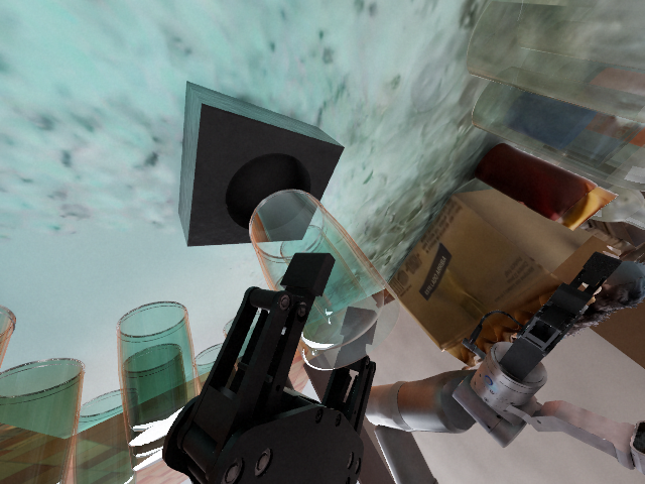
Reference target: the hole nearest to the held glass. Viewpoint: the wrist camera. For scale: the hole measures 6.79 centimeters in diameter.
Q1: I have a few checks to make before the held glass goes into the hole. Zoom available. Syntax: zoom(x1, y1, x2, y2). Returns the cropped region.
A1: zoom(110, 40, 470, 400)
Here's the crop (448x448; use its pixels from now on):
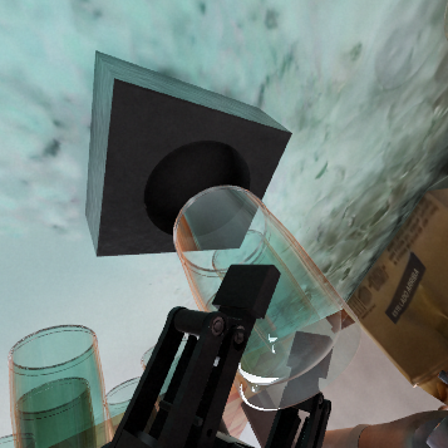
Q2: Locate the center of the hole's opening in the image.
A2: [202, 194]
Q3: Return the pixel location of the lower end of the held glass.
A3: [223, 231]
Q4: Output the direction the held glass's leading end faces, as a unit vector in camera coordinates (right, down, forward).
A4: [-0.39, -0.50, 0.77]
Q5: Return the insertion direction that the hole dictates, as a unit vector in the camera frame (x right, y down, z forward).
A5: [-0.51, -0.66, 0.55]
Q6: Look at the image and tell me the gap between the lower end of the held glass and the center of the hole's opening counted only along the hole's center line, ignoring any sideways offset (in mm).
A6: 11.2
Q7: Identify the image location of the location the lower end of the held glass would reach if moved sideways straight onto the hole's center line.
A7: [209, 204]
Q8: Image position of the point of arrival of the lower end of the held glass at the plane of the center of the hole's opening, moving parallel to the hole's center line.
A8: [216, 221]
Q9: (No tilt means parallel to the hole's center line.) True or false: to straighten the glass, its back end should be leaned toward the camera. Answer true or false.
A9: false
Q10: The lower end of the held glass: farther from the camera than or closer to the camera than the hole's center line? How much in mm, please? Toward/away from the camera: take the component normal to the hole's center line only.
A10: 26.2 mm farther
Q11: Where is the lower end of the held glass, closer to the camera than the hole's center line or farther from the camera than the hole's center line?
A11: Farther
